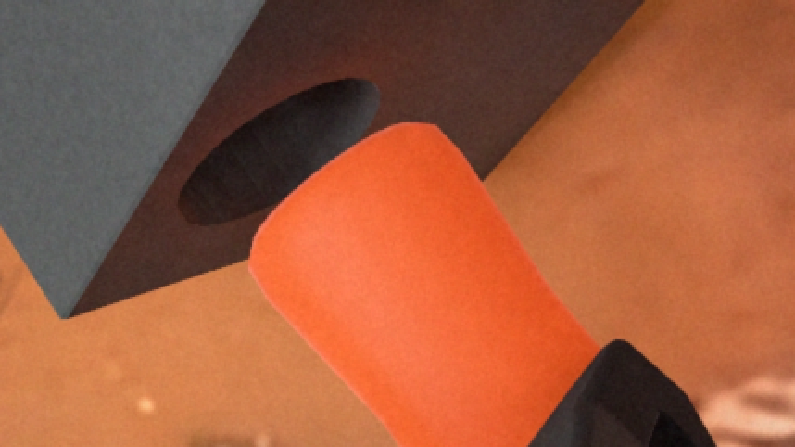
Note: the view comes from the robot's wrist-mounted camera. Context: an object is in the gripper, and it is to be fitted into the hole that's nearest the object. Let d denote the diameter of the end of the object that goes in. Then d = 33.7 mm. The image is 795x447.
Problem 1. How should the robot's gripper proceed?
Tilt the object's tail end 4 degrees left and 6 degrees towards the camera, pivoting on its leading end. Move the object 3.6 mm left and 9.8 mm away from the camera. Then push it straight in.
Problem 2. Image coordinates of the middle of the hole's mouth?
[281, 154]
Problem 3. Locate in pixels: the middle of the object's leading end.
[334, 186]
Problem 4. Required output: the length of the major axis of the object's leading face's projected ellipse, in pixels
224 px
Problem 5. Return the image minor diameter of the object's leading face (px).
47 px
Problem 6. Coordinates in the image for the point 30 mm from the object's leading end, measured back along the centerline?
[466, 354]
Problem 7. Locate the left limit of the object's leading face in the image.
[244, 254]
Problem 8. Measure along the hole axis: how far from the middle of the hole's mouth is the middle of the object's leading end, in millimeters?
11.8 mm
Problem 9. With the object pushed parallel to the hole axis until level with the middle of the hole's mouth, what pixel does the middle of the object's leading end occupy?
[288, 119]
